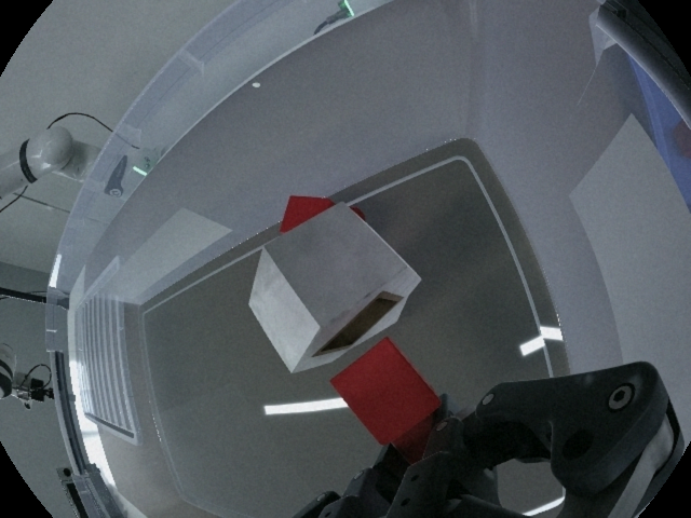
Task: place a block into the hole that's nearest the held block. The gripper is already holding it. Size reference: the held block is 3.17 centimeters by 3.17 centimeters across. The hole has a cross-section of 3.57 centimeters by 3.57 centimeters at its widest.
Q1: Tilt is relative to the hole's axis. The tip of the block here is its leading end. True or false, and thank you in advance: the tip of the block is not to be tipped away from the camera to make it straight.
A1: False
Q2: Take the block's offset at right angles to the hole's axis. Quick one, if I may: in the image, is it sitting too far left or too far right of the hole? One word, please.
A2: left
